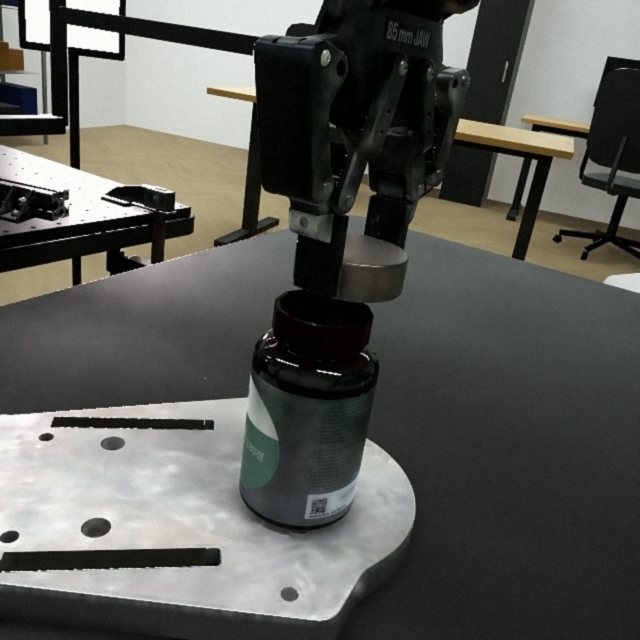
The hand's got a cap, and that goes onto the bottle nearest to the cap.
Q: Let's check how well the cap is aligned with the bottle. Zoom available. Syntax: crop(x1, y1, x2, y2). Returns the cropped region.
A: crop(220, 190, 460, 430)
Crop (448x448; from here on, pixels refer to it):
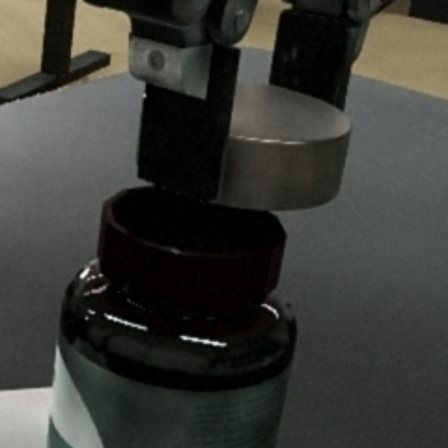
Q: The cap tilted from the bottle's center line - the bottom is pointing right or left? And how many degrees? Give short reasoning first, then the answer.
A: Bottom at (237, 172)
10 mm back along its center line: (243, 136)
If it were straight, that would be at (243, 136)
The difference has a component of 0.1 px left
At about 3.83 px/mm, that's 0.1 / 3.83 = 0.0 mm
Its upper end leans asin(0.0 / 10) = 0° that way
So: 0°
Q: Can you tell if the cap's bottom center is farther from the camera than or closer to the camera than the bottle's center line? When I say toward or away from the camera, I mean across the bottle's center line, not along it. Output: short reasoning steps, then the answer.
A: Bottom at (237, 172), bottle at (194, 218)
Gap along the axis ≈ 10.5 mm
Pushed straight on, it lands at (231, 208)
Its miss has a component of 15.5 px farther from the camera
Scale that way ≈ 1.39 px/mm
Offset = 15.5 / 1.39 = 11.2 mm
So: Farther
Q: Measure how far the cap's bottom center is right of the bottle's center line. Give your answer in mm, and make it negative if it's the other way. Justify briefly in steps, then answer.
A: Bottom at (237, 172), bottle at (194, 218)
Gap along the axis ≈ 10.5 mm
Pushed straight on, it lands at (231, 208)
Its miss has a component of 34.7 px right
Scale that way ≈ 3.79 px/mm
Offset = 34.7 / 3.79 = 9.2 mm
So: 9.2
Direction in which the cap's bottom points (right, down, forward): [-0.13, 0.91, 0.38]
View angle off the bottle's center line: 68°
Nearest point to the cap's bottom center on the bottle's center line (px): (200, 180)
